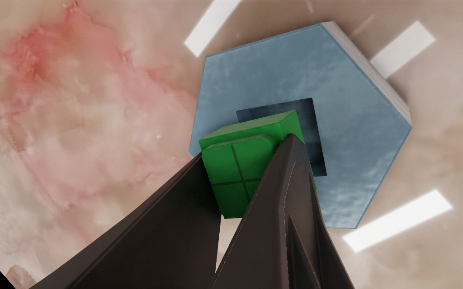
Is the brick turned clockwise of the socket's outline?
No.
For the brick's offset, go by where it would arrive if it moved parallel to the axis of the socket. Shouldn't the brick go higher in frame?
Yes
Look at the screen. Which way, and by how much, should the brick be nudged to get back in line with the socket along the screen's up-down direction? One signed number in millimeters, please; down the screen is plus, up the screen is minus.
-3 mm
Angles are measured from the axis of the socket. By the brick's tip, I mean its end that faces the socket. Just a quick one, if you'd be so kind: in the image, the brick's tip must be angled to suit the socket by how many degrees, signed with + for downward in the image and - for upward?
-3°
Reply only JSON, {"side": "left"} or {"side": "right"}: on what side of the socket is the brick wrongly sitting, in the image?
{"side": "left"}
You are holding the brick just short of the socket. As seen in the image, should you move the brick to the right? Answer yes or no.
Yes
